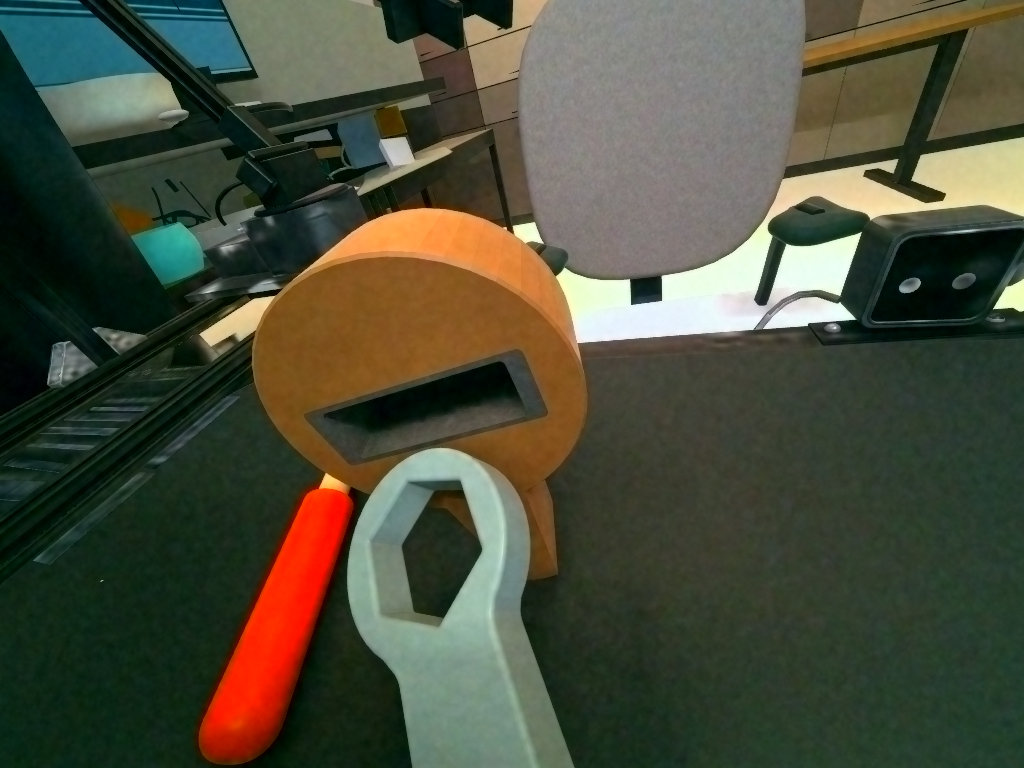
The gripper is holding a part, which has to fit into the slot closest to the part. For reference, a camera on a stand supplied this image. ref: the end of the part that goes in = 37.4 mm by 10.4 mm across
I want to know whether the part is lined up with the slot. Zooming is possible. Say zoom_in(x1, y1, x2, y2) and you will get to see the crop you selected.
zoom_in(150, 230, 650, 730)
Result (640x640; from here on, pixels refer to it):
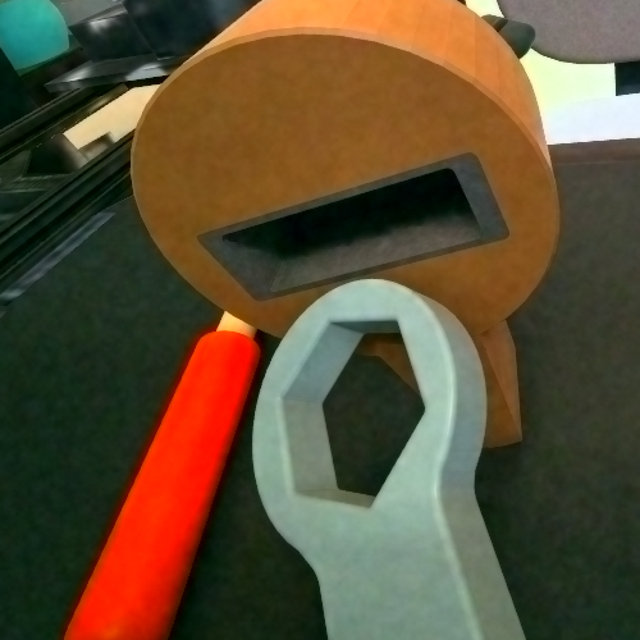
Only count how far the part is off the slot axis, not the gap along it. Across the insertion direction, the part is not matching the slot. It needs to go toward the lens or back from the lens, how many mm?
Toward the lens, 14.1 mm.
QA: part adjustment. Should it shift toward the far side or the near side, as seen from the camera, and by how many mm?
Near side, 14.1 mm
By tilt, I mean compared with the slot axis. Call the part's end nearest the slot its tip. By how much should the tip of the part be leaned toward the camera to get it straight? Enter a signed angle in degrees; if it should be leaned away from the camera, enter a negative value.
-2°
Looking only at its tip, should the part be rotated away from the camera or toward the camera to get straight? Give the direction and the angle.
Away from the camera, 2°
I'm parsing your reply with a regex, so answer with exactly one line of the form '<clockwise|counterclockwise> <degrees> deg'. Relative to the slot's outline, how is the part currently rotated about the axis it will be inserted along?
counterclockwise 13 deg
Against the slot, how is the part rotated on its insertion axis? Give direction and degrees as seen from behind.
Anticlockwise 13°
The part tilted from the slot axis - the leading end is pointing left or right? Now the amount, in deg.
26° left
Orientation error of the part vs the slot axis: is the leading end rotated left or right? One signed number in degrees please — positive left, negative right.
+26
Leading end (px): [338, 304]
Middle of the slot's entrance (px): [351, 236]
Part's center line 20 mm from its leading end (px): [366, 412]
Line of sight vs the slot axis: 45°
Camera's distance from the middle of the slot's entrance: 8.2 cm
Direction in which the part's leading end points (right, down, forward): [-0.38, -0.69, 0.61]
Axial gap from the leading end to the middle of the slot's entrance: 3.1 mm
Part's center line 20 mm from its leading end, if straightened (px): [306, 412]
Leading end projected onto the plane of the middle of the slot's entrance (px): [342, 291]
